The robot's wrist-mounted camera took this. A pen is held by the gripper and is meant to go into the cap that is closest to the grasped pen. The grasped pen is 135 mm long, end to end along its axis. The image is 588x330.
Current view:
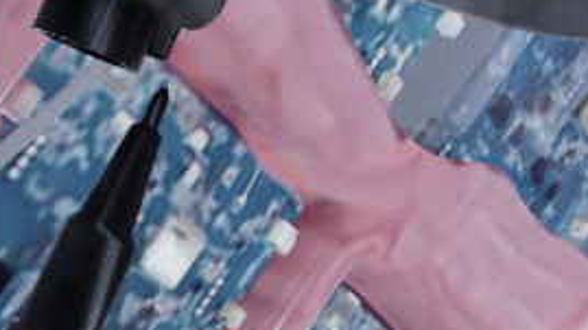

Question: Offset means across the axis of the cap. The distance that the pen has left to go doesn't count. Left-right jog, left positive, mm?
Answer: 8.4 mm
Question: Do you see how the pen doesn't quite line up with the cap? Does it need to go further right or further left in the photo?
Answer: It needs to go further left.
